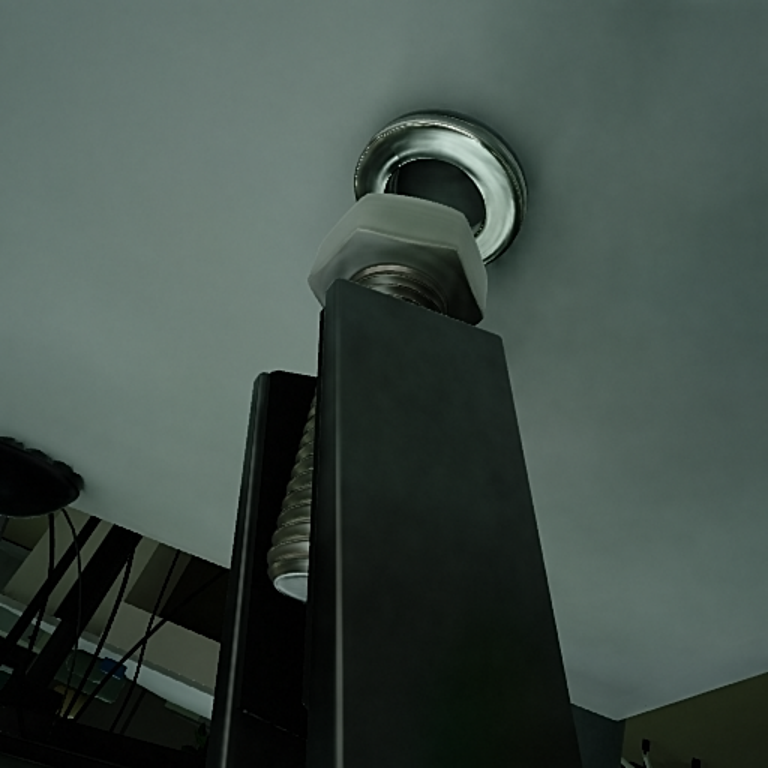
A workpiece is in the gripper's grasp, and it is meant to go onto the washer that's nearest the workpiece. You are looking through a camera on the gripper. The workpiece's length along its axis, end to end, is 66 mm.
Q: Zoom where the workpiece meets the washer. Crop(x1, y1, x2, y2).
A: crop(280, 80, 620, 420)
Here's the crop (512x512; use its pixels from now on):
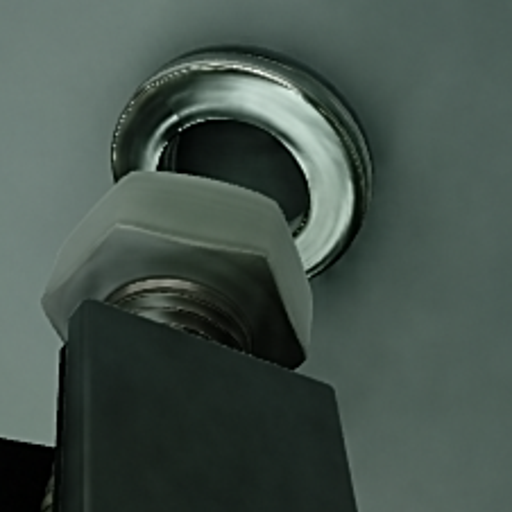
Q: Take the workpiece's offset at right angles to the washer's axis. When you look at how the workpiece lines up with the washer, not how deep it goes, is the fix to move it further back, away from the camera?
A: No
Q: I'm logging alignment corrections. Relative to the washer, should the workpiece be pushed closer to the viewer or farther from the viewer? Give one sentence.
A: It should be pushed closer to the viewer.
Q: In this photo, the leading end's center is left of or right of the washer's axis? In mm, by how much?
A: 0 mm
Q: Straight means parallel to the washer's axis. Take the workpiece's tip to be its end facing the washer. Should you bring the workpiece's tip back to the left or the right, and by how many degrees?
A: The right, 10°
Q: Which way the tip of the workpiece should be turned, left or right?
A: It should be turned to the right.
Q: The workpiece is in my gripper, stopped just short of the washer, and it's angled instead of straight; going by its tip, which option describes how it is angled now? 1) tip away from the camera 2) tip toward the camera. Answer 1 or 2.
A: 1
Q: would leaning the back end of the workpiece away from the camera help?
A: yes
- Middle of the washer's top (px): (231, 190)
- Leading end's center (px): (187, 269)
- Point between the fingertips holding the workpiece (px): (137, 426)
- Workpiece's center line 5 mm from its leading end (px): (181, 296)
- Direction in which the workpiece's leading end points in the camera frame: [0.17, -0.79, 0.58]
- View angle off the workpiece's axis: 42°
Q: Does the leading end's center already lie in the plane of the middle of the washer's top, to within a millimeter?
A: No
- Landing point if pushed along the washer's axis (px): (223, 199)
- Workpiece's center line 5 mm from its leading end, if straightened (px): (174, 295)
